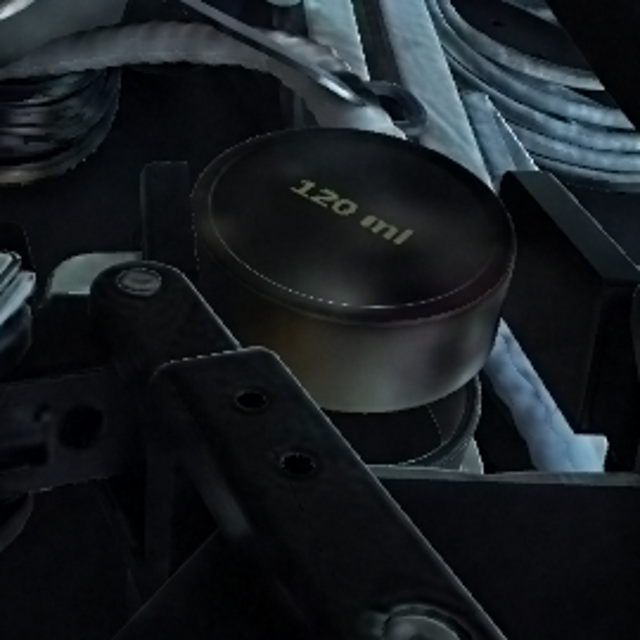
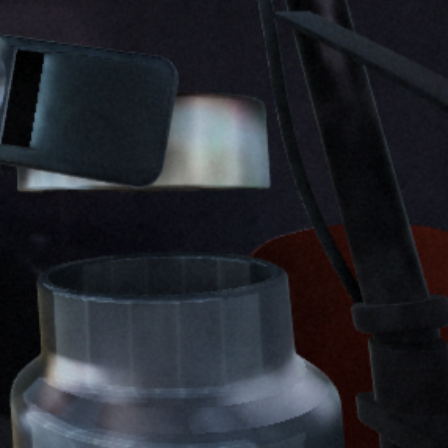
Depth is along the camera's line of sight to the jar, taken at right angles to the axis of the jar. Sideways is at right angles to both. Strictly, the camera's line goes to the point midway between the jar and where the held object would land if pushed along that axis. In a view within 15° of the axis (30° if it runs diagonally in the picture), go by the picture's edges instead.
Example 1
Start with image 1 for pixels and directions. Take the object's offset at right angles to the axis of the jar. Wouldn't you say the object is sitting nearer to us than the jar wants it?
Yes

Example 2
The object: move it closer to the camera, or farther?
Farther

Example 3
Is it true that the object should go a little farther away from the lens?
Yes

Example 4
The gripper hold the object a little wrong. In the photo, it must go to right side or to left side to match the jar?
Right side

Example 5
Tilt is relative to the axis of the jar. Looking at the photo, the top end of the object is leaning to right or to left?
left
